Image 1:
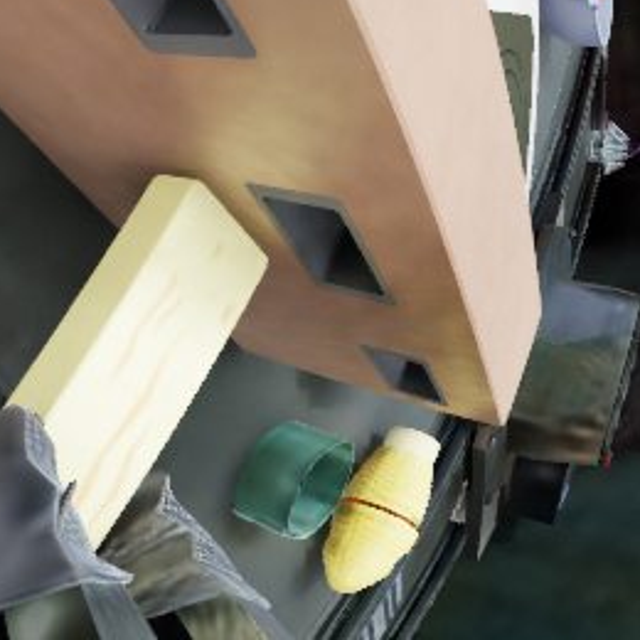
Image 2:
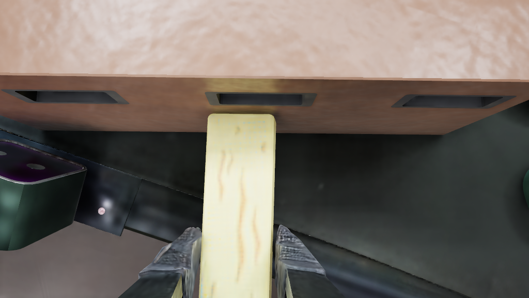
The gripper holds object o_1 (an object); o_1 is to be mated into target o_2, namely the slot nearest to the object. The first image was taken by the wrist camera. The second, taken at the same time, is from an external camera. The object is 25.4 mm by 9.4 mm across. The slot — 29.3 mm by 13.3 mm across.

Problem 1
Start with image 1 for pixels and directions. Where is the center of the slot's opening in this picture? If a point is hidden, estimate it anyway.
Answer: [327, 250]

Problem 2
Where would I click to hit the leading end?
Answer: [217, 216]

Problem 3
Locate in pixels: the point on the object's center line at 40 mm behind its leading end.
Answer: [88, 426]

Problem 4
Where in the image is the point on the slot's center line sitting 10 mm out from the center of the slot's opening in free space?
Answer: [302, 305]

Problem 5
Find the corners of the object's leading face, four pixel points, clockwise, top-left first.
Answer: [157, 169], [199, 175], [272, 259], [231, 250]

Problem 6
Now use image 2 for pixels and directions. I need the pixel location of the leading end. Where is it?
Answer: [242, 116]

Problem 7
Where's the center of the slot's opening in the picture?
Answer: [260, 99]

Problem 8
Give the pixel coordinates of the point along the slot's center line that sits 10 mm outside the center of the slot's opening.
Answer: [260, 128]

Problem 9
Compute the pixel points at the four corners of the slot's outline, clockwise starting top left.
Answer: [215, 93], [306, 94], [301, 105], [219, 104]

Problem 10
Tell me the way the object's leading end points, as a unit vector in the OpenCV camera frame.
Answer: [0.03, -0.99, 0.13]

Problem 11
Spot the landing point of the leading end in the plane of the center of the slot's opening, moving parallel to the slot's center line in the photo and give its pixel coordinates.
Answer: [242, 112]

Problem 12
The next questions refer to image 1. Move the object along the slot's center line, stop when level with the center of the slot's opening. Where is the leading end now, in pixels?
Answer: [221, 209]

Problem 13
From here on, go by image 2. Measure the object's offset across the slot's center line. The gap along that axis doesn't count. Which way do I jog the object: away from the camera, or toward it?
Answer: toward

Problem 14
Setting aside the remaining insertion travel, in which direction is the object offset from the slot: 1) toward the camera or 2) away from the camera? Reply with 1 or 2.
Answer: 2

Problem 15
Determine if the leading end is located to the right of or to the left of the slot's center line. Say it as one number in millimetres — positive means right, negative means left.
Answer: -7

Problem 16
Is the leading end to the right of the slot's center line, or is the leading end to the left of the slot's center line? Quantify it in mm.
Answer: Left, 7 mm

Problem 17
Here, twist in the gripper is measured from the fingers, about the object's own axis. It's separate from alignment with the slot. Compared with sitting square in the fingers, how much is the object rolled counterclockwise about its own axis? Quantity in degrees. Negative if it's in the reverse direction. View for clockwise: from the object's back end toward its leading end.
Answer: 8

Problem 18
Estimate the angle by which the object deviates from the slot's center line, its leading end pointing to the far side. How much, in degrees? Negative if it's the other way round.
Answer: -1

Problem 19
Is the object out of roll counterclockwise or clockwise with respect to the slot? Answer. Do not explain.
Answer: Counterclockwise
